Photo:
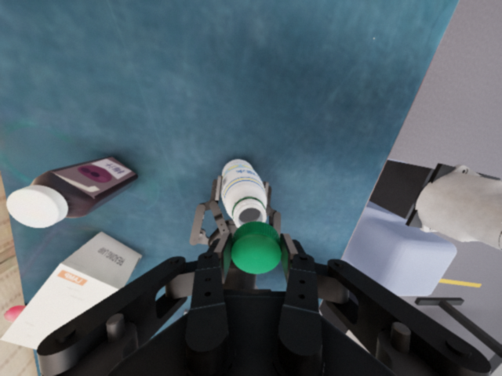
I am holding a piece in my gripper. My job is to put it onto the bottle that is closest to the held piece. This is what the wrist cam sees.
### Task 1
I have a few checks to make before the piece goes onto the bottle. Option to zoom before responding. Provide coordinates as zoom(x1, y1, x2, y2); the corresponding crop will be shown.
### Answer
zoom(190, 160, 300, 270)
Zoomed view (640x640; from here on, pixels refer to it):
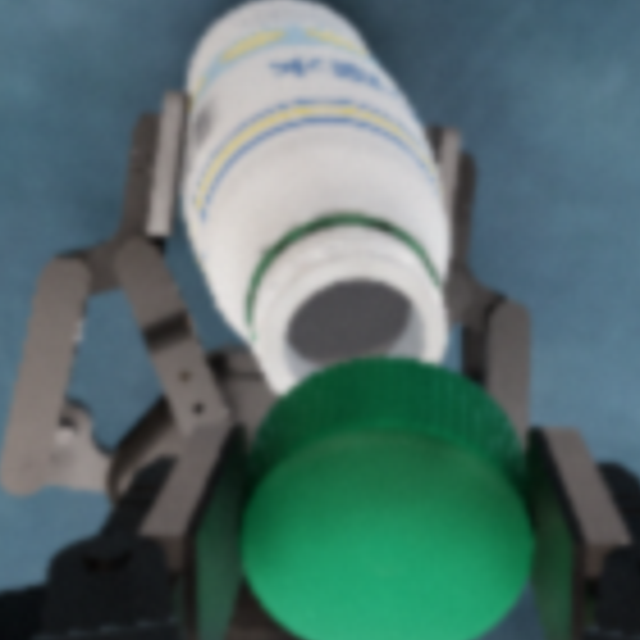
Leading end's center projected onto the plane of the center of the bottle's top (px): (355, 362)
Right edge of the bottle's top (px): (446, 317)
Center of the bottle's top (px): (355, 343)
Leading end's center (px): (386, 474)
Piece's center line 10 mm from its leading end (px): (386, 518)
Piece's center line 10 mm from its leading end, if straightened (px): (398, 516)
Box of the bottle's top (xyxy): [260, 257, 447, 425]
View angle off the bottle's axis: 30°
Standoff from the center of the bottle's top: 33.7 mm

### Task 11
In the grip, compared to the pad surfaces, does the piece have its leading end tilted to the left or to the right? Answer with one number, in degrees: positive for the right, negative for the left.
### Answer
0
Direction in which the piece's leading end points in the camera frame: [0.03, -0.35, 0.94]

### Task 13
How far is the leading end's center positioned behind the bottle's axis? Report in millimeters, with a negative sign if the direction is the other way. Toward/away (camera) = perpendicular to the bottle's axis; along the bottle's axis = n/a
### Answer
3.9

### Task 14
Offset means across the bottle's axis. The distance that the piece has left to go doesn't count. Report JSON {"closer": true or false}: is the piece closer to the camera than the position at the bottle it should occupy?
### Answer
{"closer": false}

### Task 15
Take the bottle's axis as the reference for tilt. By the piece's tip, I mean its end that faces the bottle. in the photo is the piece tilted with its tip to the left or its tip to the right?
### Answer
right

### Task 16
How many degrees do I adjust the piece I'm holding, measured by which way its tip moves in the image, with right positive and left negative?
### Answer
-10°
